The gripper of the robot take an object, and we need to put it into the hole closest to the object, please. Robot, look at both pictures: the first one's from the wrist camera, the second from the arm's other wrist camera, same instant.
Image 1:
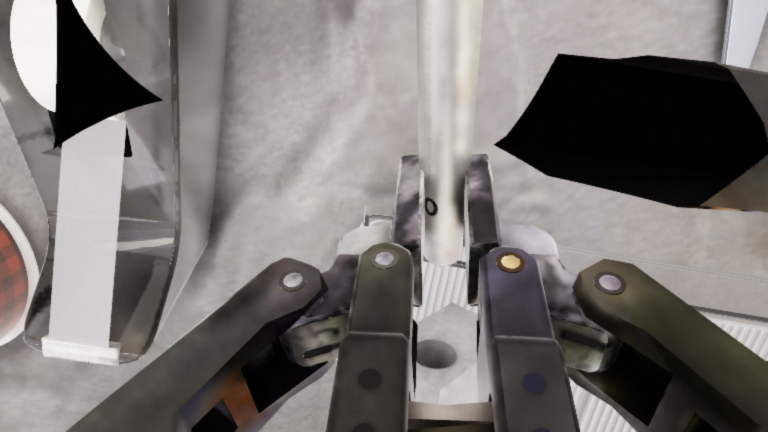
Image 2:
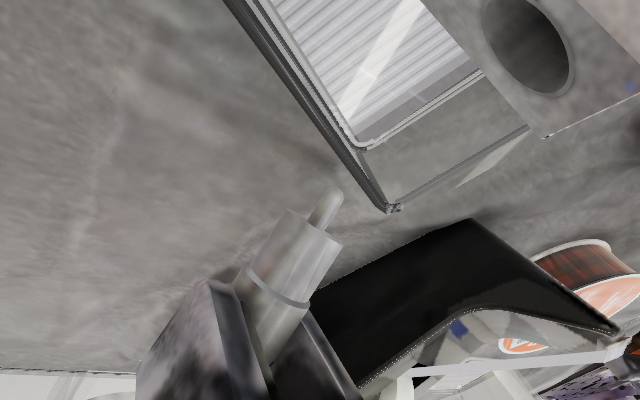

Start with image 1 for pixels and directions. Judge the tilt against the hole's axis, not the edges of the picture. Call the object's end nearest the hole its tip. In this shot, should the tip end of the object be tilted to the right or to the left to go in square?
It should be tilted to the left.
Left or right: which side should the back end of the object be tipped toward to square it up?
Right
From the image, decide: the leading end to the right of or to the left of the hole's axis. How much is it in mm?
1 mm left
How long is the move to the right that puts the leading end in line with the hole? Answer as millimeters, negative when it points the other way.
1
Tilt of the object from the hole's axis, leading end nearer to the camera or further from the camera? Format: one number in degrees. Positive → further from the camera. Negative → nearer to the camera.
27
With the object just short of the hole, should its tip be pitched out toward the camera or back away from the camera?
Out toward the camera
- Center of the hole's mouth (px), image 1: (433, 353)
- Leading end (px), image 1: (441, 266)
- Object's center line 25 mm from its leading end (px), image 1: (443, 215)
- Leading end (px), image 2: (339, 188)
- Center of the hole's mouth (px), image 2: (521, 47)
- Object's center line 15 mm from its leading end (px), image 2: (294, 258)
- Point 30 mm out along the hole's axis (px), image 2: (359, 168)
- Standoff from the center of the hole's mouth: 35 mm
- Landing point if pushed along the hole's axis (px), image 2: (525, 51)
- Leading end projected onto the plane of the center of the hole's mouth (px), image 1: (432, 354)
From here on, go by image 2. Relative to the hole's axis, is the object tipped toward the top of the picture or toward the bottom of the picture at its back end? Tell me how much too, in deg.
21° down
